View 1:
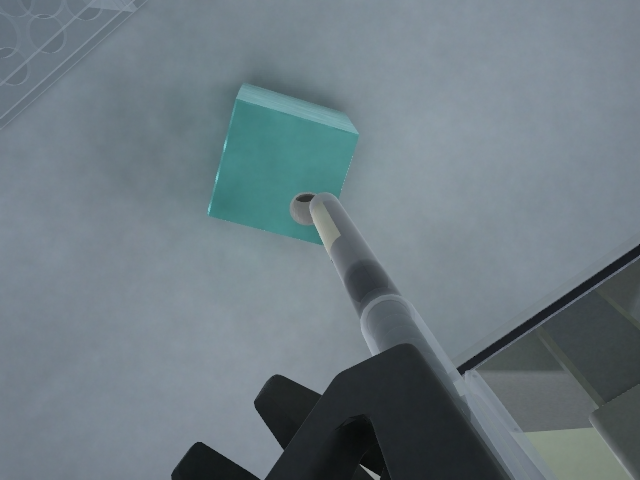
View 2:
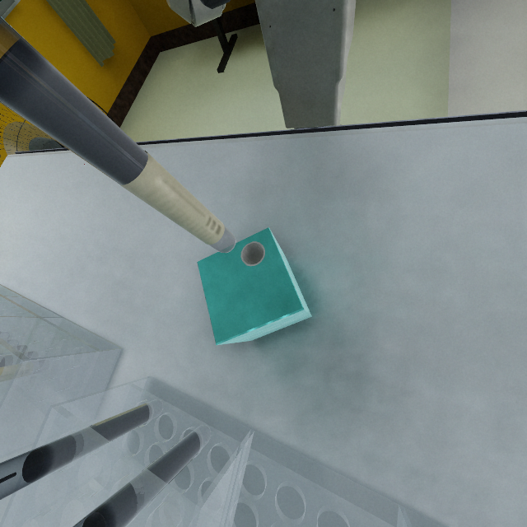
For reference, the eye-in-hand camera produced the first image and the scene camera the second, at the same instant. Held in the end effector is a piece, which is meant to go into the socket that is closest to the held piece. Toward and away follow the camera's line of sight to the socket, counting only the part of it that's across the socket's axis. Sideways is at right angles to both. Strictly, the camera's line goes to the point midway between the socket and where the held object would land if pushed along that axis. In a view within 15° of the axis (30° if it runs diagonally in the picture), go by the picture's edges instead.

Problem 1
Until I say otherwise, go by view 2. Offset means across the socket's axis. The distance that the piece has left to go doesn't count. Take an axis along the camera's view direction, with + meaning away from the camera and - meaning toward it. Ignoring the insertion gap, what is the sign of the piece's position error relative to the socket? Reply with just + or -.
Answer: +

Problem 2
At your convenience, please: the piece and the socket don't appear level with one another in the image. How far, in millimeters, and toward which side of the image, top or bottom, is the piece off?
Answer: Toward the bottom, 5 mm

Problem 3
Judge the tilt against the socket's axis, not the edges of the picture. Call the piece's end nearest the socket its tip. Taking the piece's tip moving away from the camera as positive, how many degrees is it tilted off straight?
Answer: -4.8°
